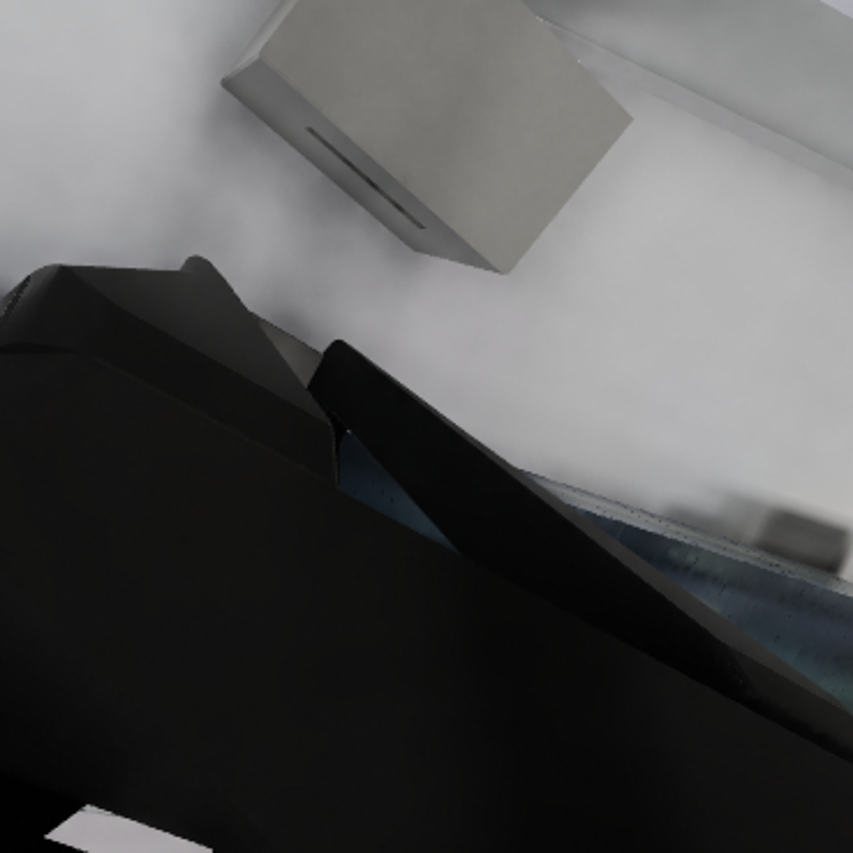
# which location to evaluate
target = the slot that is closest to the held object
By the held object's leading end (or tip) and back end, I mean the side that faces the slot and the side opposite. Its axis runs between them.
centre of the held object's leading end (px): x=258, y=316
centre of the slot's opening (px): x=367, y=179
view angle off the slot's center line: 77°
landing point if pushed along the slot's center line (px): x=368, y=176
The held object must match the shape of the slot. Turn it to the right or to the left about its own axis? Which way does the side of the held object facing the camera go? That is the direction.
right
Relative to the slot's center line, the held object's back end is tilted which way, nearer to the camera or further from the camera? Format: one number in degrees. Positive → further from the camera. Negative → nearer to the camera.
-7
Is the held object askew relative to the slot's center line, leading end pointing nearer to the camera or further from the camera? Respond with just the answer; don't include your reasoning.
further
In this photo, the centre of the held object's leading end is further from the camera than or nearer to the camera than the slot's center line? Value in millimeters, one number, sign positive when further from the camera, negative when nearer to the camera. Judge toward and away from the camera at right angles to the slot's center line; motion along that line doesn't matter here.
-3
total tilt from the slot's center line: 11°
